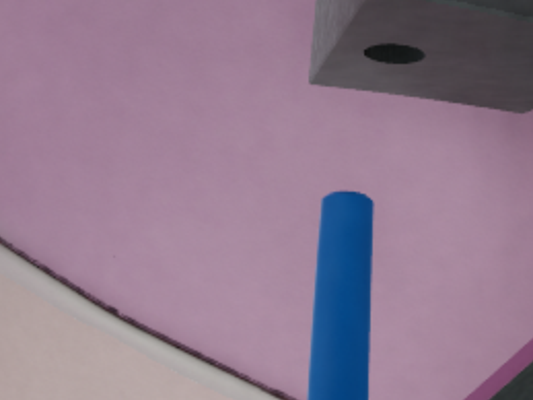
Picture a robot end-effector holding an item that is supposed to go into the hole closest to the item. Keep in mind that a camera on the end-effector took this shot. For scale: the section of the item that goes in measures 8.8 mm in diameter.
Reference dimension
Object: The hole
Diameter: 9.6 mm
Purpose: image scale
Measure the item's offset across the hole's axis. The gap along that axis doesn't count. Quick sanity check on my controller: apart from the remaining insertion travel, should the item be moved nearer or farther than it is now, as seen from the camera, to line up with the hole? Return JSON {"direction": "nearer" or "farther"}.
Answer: {"direction": "farther"}
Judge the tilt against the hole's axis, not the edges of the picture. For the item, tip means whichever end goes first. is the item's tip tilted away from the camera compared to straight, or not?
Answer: yes
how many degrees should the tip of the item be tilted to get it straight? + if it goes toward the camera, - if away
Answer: +9°
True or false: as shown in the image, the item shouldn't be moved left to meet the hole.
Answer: True
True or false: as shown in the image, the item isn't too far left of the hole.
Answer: False
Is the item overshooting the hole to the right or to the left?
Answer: left
